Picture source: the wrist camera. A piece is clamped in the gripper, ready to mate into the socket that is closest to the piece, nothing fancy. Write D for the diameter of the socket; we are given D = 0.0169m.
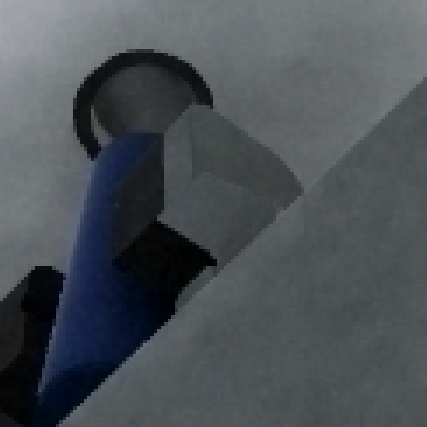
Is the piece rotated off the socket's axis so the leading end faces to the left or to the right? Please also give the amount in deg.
5° right

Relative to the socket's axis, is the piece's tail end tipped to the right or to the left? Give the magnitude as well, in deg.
5° left

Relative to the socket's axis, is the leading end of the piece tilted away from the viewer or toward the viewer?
toward

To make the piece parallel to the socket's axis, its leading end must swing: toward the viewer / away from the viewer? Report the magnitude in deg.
6° away

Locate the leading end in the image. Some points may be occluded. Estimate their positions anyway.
(147, 182)

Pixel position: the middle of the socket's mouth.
(145, 116)

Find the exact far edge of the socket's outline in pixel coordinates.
(146, 168)

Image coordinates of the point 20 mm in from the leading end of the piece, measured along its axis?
(135, 265)

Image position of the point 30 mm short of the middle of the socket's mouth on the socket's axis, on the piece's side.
(147, 200)

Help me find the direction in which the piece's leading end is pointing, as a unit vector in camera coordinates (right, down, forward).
[0.10, -0.33, 0.94]

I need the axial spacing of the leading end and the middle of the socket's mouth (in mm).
24.1

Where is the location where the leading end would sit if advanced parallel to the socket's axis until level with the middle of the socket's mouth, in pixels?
(146, 116)

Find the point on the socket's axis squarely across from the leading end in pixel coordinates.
(146, 181)
